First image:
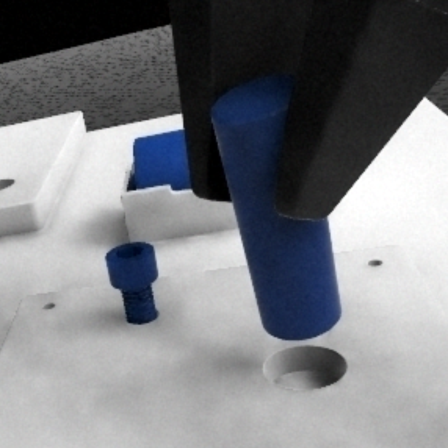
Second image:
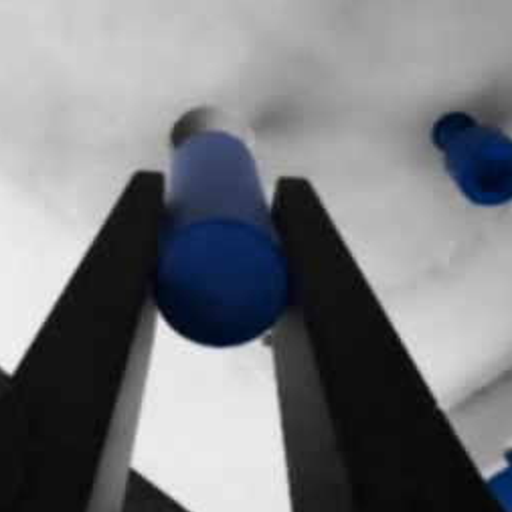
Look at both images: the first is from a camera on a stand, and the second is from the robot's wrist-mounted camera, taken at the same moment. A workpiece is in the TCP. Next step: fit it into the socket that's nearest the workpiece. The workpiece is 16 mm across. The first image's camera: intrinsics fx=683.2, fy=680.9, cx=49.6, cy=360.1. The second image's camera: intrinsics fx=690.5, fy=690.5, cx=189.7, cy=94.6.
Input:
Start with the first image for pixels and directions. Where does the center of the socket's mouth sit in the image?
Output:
[304, 366]
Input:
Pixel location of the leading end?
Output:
[301, 316]
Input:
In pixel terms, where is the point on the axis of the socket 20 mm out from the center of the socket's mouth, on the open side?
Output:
[299, 286]
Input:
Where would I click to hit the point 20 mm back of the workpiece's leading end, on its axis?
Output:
[285, 239]
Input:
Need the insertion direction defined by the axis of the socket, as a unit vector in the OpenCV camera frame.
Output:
[0.23, 0.83, 0.51]
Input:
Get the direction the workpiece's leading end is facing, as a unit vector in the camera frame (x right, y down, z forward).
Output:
[0.37, 0.71, 0.60]
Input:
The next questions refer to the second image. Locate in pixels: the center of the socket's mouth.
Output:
[211, 144]
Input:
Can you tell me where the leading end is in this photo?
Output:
[212, 172]
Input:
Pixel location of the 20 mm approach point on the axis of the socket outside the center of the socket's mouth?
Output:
[215, 192]
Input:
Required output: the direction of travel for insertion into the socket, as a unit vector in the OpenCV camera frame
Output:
[-0.01, -0.35, 0.94]
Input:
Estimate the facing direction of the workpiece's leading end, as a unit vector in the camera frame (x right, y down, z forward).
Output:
[0.01, -0.16, 0.99]
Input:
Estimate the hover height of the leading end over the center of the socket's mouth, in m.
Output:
0.0131
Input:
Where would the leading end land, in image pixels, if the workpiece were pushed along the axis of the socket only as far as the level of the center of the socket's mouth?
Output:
[209, 142]
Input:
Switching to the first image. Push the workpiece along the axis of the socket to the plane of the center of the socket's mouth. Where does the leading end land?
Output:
[303, 367]
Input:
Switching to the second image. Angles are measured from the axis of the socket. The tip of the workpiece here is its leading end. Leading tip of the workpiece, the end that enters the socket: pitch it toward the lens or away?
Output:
Toward the lens
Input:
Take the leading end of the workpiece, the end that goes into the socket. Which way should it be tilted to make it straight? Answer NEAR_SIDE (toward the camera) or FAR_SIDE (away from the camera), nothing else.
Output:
NEAR_SIDE
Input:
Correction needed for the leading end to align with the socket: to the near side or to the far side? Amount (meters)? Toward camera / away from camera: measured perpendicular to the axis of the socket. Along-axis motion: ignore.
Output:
0.0005 m to the far side
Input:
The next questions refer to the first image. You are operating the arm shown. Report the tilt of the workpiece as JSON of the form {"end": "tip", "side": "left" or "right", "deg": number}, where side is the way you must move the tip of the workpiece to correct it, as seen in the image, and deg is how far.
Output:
{"end": "tip", "side": "left", "deg": 6}
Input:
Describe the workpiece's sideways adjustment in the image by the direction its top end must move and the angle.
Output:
Right, 6°
